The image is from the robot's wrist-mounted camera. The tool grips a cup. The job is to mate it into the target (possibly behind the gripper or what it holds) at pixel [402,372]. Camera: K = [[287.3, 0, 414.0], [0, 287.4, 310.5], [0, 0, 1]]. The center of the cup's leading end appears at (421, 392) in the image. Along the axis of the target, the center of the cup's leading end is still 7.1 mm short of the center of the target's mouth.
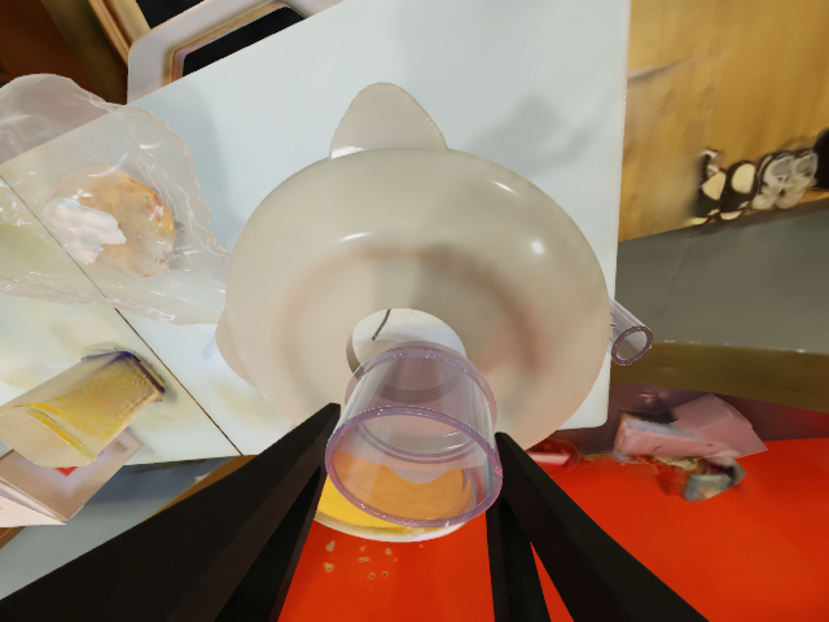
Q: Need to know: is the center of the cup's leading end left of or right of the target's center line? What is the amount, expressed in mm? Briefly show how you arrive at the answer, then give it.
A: Leading end at (421, 392), target at (402, 372)
Gap along the axis ≈ 7.1 mm
Pushed straight in, it lands at (423, 377)
Its miss has a component of 22.1 px right
Scale that way ≈ 2.85 px/mm
Offset = 22.1 / 2.85 = 7.8 mm
Answer: 7.8 mm right

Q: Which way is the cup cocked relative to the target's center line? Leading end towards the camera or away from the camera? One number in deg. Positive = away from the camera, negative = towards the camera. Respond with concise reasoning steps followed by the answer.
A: If it were straight, the cup would be seen about 46° from end-on
It's seen about 42° from end-on
Its tail end leans 46 - 42 = 4° towards the camera, so its leading end points away from the camera
Answer: 4

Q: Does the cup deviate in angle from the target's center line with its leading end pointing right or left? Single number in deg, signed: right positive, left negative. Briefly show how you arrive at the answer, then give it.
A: Leading end at (421, 392)
20 mm back along its center line: (415, 444)
If it were straight, that would be at (415, 447)
The difference has a component of 0.7 px left
At about 3.73 px/mm, that's 0.7 / 3.73 = 0.2 mm
Its tail end leans asin(0.2 / 20) = 1° that way, so its leading end points right
Answer: 1

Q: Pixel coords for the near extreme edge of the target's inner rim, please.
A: (420, 246)

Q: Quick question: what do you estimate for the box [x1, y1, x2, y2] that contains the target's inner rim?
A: [275, 245, 537, 454]

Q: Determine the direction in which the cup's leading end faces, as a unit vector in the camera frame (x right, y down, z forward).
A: [0.11, -0.44, 0.89]

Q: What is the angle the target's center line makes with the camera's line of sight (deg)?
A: 43

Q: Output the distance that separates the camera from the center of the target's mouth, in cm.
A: 10.3 cm

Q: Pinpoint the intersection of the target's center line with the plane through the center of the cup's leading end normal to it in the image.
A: (398, 387)
